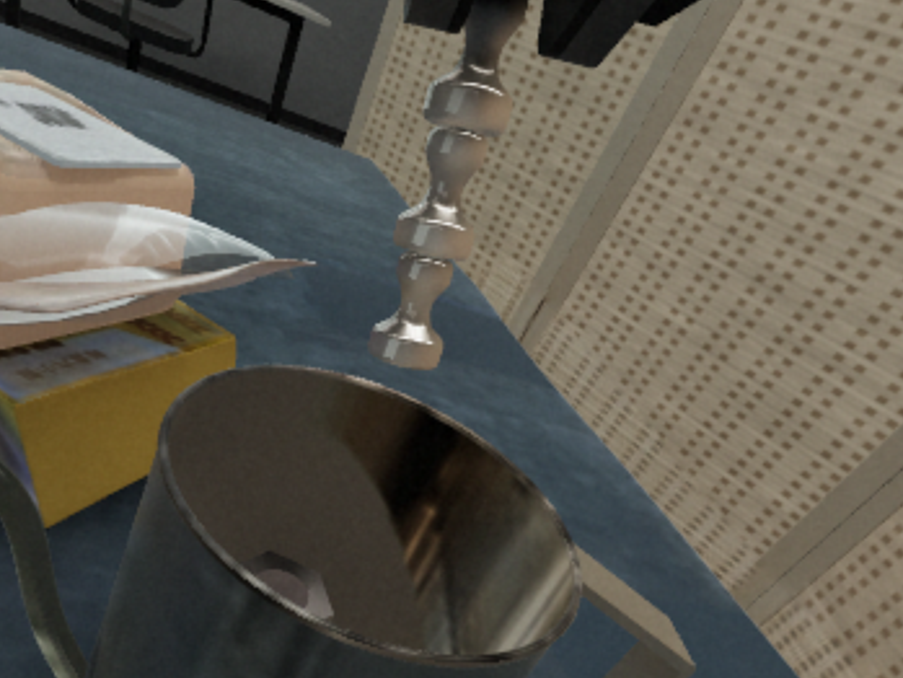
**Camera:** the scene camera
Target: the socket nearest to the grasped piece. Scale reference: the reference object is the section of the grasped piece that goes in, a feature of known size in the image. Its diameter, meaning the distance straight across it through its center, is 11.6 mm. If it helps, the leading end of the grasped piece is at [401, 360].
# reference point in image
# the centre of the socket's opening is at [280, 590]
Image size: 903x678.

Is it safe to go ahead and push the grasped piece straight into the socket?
No. Swing the grasped piece's upper end 10° to the right and 10° nearer to the camera, pivoting on its leading end. Shift the grasped piece 0.31 cm to the left and 0.15 cm nearer to the camera. Then guide it straight in.
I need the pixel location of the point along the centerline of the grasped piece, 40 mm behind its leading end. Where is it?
[479, 57]
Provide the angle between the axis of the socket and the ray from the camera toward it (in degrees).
47°
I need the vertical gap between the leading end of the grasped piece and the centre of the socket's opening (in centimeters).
5.52 cm
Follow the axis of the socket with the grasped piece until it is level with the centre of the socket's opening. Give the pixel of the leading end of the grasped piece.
[296, 592]
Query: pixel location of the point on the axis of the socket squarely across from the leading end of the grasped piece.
[382, 355]
